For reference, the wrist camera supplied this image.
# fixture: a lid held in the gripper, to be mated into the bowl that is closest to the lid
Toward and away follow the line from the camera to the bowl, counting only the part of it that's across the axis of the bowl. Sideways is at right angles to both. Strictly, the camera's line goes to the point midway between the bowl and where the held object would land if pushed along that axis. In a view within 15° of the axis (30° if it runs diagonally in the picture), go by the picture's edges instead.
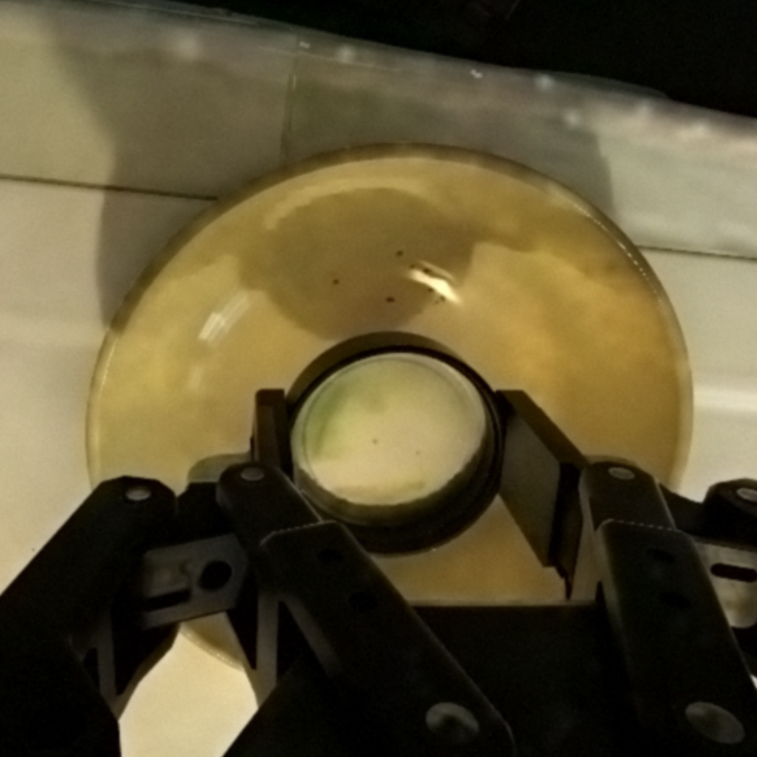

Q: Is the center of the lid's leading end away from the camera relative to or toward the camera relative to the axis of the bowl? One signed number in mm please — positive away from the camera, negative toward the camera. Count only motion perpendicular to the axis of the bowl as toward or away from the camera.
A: -6
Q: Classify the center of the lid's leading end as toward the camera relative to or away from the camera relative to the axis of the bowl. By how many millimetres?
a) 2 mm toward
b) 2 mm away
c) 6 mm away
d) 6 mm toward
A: d
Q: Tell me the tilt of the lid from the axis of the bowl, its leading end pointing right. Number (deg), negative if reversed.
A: -1
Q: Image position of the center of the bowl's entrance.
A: (389, 453)
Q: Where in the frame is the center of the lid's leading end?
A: (383, 432)
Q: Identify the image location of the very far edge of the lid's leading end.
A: (419, 520)
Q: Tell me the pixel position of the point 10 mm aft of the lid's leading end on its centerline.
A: (392, 451)
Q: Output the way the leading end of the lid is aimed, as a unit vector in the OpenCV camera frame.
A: [-0.03, -0.27, 0.96]
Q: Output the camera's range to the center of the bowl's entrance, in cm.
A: 18.0 cm
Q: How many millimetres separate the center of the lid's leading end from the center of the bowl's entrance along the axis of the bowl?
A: 2 mm
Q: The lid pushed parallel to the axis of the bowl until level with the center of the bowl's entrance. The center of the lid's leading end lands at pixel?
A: (382, 428)
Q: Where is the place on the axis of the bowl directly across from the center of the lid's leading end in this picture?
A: (390, 457)
